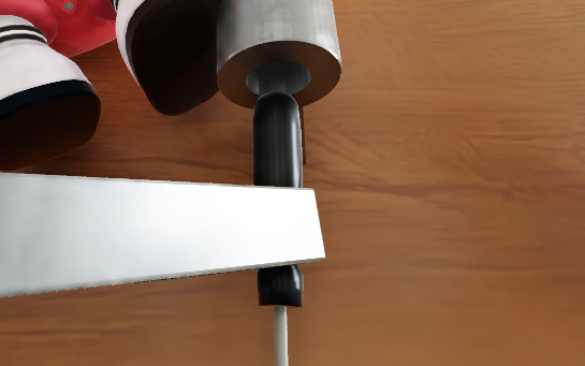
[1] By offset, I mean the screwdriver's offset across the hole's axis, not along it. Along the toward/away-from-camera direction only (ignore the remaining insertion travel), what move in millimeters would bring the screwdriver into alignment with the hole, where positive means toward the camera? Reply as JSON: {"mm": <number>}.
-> {"mm": 9.7}
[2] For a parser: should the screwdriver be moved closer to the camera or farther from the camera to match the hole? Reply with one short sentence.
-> It should be moved closer to the camera.
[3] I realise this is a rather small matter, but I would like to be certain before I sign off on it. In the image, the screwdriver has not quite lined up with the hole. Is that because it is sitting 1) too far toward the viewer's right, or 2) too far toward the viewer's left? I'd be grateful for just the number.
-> 2
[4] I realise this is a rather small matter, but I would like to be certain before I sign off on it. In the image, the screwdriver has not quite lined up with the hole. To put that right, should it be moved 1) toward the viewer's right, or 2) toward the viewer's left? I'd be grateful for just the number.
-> 1
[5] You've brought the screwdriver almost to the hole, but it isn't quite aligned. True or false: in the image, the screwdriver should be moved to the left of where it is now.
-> False
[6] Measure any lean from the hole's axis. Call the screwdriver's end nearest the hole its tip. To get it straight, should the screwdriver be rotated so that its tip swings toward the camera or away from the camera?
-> Away from the camera
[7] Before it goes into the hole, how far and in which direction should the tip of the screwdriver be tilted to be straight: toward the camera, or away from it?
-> 2.2° away from the camera
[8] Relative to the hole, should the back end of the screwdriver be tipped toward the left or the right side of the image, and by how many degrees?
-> Toward the right side, 2.3 degrees
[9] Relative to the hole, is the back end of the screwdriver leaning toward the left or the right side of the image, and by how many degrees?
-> Toward the left side, 2.3 degrees
